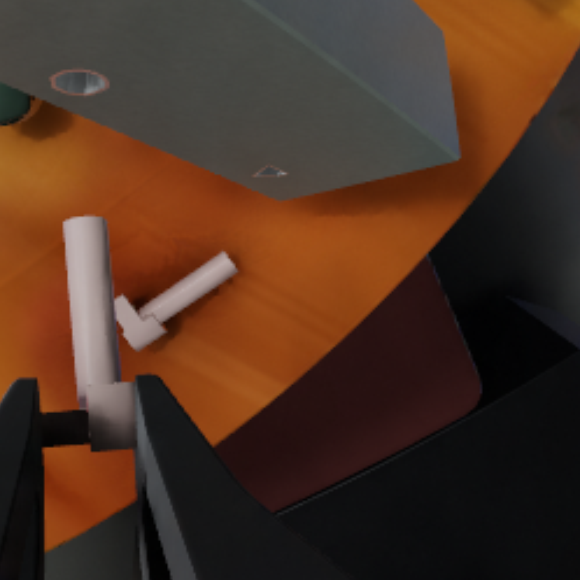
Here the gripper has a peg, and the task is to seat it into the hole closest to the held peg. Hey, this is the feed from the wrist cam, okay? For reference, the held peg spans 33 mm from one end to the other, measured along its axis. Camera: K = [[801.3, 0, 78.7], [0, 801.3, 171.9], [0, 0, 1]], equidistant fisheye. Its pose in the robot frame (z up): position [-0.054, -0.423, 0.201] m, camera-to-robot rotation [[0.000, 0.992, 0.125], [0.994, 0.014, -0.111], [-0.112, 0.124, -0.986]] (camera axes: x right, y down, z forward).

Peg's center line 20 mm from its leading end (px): [96, 360]
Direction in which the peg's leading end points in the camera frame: [-0.08, -0.95, 0.32]
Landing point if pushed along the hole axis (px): [92, 77]
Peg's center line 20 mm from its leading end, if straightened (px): [77, 360]
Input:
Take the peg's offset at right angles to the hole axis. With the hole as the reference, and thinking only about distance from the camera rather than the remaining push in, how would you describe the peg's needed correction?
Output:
Further from the camera
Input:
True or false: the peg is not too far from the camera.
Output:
True
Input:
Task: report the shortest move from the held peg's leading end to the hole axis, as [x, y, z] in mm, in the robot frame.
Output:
[1.0, -2.2, -1.9]
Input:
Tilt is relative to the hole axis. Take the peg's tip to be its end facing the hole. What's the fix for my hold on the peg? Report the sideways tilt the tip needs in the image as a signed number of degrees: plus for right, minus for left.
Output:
7.4°
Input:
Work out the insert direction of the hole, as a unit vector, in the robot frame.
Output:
[-0.89, 0.00, -0.45]
